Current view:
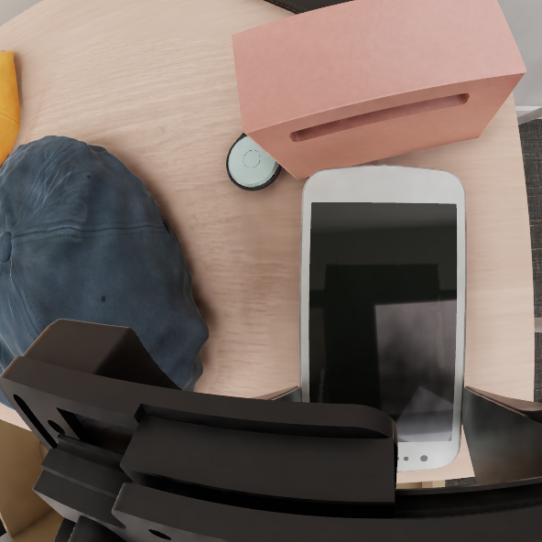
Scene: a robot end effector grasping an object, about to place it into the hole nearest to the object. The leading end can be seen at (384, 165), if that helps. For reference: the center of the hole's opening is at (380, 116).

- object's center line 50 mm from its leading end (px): (383, 286)
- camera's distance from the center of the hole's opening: 15.1 cm
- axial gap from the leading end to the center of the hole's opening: 15 mm
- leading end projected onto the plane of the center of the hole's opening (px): (376, 131)

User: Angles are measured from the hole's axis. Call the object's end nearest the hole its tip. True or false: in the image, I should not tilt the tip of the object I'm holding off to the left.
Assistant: False

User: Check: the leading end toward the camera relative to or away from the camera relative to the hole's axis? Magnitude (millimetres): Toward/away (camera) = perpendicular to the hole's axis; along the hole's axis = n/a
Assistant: away, 17 mm

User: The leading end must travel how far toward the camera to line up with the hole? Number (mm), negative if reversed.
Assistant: 17

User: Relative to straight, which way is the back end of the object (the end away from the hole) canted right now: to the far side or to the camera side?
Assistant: Camera side

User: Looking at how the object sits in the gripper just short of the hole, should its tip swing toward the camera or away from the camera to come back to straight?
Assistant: Its tip should swing 3.3° toward the camera.
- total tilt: 14.2°
